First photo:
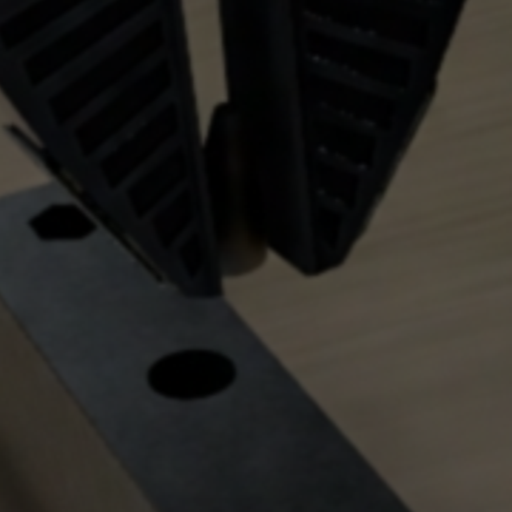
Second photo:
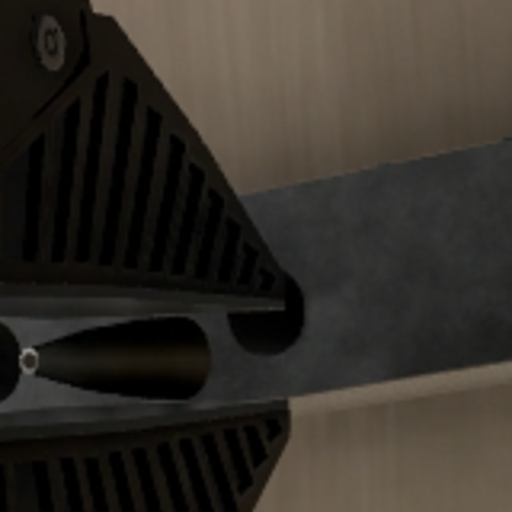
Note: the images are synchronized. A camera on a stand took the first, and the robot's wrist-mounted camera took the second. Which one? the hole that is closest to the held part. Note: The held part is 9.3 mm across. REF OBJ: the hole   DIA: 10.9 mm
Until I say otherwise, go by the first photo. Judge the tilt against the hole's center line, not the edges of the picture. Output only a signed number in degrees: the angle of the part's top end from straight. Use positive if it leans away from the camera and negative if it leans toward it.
-5

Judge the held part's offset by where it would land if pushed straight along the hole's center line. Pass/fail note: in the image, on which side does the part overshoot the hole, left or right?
Right

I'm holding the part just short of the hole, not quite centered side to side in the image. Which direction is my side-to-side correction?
Leftward.

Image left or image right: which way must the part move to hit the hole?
Image left

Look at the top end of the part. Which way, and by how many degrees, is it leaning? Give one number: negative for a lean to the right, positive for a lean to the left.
-2°

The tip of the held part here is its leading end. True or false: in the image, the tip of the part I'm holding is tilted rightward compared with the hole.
False

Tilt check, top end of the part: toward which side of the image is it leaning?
Right

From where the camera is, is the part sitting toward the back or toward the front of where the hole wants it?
back
